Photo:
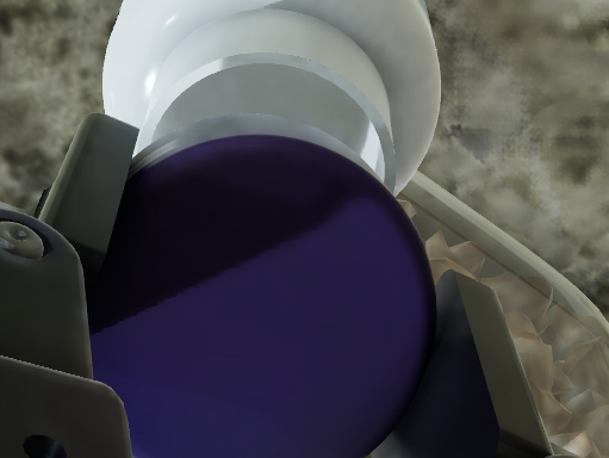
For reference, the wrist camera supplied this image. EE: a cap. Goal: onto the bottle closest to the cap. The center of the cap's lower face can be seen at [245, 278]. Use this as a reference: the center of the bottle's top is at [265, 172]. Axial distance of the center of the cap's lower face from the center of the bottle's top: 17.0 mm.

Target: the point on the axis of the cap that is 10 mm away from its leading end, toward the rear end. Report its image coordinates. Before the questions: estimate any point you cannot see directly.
[252, 308]

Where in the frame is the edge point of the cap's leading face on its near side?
[253, 112]

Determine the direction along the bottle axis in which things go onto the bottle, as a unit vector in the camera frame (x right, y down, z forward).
[0.05, -0.33, 0.94]

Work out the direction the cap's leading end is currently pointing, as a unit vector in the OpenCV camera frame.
[-0.08, -0.07, 0.99]

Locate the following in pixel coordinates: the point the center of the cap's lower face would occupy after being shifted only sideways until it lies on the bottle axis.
[260, 243]

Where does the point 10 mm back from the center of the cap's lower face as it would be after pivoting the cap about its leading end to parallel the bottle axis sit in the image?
[240, 331]

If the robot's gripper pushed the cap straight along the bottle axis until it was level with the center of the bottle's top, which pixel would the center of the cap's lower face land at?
[251, 204]

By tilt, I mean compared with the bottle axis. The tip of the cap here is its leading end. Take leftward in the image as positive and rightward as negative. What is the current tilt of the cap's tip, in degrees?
6°

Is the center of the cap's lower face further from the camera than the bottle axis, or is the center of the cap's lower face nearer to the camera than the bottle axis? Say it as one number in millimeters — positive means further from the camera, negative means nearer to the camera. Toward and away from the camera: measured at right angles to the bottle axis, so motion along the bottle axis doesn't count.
5.0

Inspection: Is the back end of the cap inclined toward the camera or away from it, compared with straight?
The back end is inclined 16° toward the camera.
